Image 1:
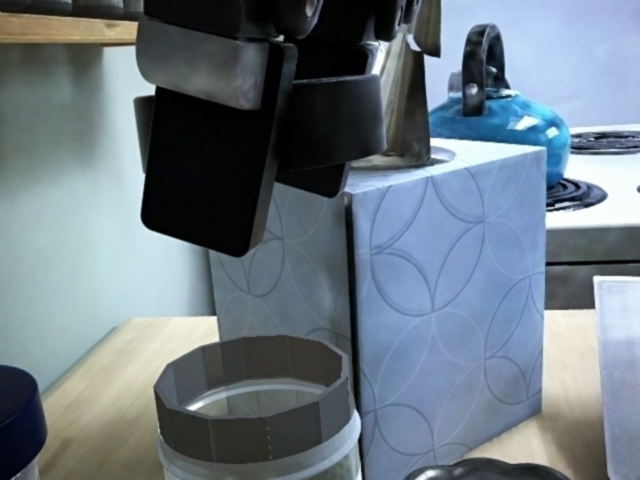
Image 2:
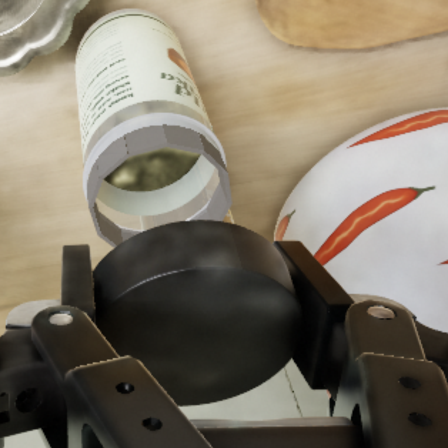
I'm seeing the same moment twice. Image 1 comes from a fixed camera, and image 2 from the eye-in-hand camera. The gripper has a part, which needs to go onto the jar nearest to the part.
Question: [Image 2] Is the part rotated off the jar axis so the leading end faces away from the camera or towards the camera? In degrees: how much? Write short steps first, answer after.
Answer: If it were straight, the part would be seen about 46° from end-on
It's seen about 47° from end-on
Its rear end leans 47 - 46 = 1° away from the camera, so its leading end points towards the camera
Final answer: towards, 1 degree
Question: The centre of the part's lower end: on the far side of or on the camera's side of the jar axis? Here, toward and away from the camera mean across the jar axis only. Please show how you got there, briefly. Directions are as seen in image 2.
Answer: Image 2: leading end at (184, 298), jar at (160, 205)
Image 1: leading end at (265, 158), jar at (253, 370)
Let g be the gap along the axis, d the offset away from image 2's camera, and s the offset to the right in image 2
s ≈ 0.5 mm
In image 2 it looks 24.1 mm out along the axis: 0.61 g + 0.79 d = 24.1
In image 1 it looks 43.8 mm out along the axis: 0.91 g + 0.07 d - 0.41 s = 43.8
Solving: g = 48.9 mm, d = -7.3 mm
Final answer: camera's side
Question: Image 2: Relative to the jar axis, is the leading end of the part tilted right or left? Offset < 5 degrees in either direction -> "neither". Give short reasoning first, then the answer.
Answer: Leading end at (184, 298)
10 mm back along its center line: (190, 328)
If it were straight, that would be at (191, 327)
The difference has a component of 0.9 px left
At about 4.23 px/mm, that's 0.9 / 4.23 = 0.2 mm
Its rear end leans asin(0.2 / 10) = 1° that way, so its leading end points right
Final answer: neither
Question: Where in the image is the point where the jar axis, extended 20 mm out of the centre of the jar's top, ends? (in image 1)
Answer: (244, 289)
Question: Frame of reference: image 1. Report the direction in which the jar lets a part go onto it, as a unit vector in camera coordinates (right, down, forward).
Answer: [0.07, 0.96, 0.25]
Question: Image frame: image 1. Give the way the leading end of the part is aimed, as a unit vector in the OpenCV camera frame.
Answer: [0.09, 0.97, 0.23]
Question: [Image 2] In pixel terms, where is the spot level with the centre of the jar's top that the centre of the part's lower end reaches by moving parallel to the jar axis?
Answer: (157, 186)
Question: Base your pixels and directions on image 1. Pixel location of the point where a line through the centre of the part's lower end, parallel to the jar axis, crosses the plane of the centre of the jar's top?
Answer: (285, 369)
